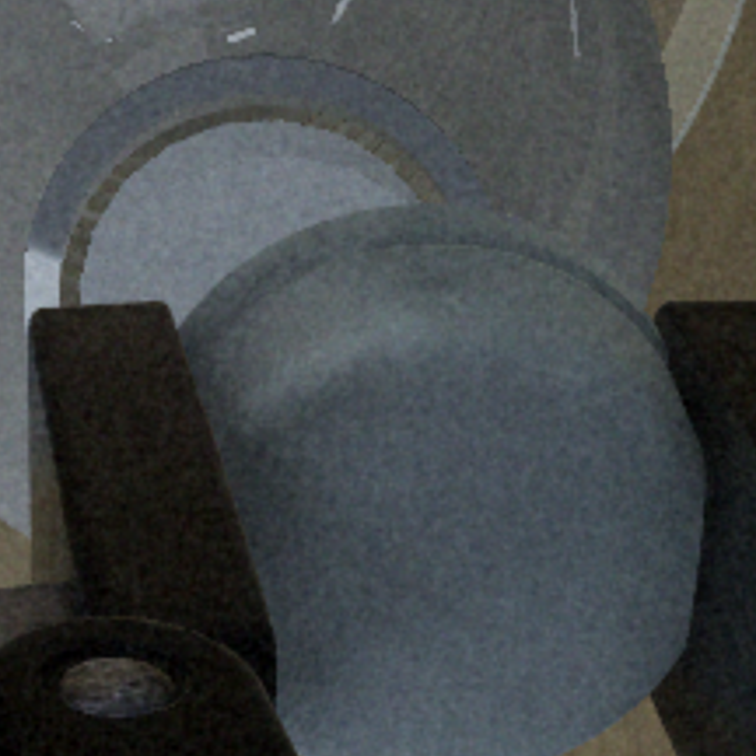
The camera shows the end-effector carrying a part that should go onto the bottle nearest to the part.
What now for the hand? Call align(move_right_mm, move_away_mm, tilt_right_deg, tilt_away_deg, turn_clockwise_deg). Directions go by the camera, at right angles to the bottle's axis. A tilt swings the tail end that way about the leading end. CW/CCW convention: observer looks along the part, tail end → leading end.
align(-5.4, -1.7, 0, -15, 0)
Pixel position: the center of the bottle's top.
x=276, y=347
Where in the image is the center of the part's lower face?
x=407, y=440
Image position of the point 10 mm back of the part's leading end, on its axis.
x=442, y=551
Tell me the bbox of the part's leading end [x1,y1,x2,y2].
[139, 201, 678, 664]
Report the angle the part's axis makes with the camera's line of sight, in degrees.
34
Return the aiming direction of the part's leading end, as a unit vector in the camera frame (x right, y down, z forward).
[0.00, -0.36, 0.93]
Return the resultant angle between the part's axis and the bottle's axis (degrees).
15
